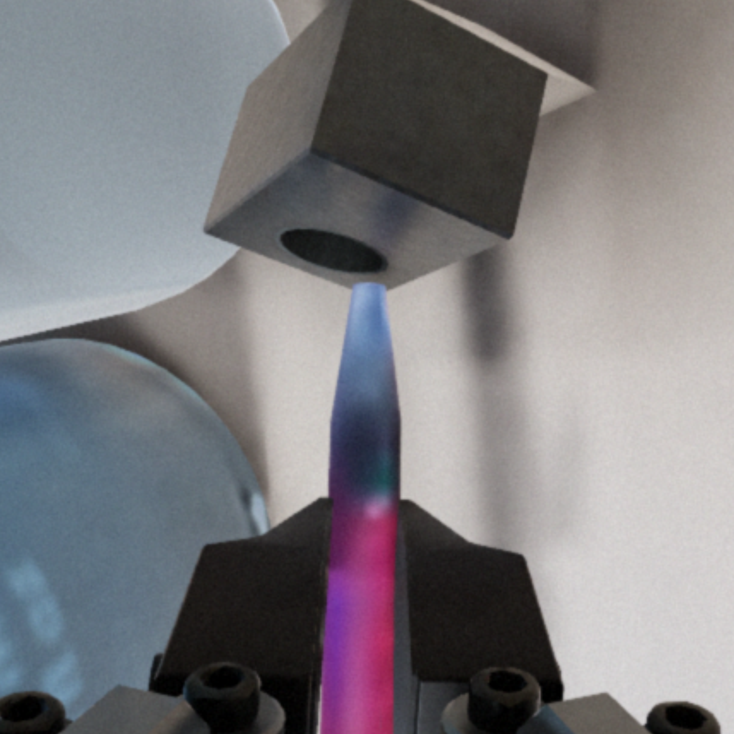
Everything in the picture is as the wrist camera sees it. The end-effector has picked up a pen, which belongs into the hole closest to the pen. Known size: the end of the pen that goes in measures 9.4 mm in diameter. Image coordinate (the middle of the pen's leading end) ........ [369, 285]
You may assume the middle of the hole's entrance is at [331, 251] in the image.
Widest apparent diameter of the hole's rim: 106 px
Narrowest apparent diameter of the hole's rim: 35 px
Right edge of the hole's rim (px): [382, 265]
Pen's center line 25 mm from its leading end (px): [364, 470]
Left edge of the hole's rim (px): [279, 238]
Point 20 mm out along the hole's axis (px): [294, 389]
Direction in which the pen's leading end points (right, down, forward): [0.01, -0.99, 0.12]
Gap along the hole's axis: 3.9 mm
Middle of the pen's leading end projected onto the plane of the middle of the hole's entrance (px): [375, 259]

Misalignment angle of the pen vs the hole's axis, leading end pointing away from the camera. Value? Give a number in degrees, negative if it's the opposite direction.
-10

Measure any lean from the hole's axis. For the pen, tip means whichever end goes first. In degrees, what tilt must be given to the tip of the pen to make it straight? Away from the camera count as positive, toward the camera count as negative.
+10°

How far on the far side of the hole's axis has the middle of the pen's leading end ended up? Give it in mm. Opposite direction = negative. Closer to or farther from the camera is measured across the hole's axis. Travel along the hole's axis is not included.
-1.6

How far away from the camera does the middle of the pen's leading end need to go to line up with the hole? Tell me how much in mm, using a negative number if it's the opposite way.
1.6

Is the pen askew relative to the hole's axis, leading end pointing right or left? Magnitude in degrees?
Left, 13°

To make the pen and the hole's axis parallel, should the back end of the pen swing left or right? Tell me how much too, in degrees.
Left, 13°
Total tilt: 16°
